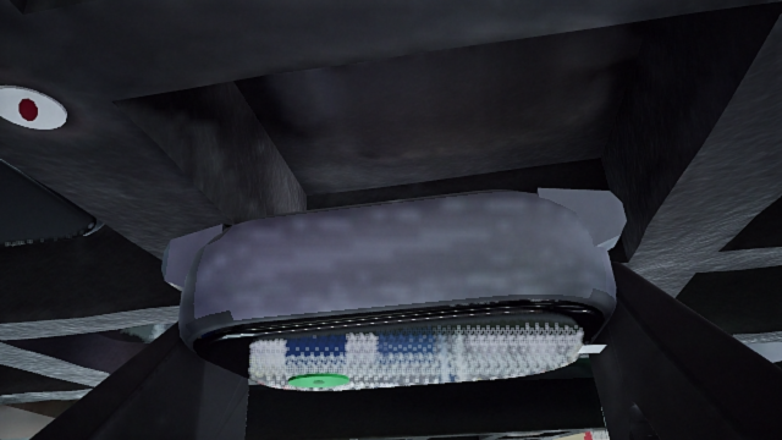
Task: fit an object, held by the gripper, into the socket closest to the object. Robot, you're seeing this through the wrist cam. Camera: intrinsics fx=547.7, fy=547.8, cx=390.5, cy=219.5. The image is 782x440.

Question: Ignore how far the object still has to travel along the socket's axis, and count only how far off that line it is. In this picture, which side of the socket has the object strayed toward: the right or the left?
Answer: It has strayed toward the left.
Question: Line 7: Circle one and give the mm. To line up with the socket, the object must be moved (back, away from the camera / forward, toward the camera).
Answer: Back, away from the camera, 1.0 mm
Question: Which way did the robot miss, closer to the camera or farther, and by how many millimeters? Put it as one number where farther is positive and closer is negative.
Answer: -1.0 mm
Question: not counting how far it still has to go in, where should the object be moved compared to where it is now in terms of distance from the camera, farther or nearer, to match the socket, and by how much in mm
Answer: farther, 1.0 mm
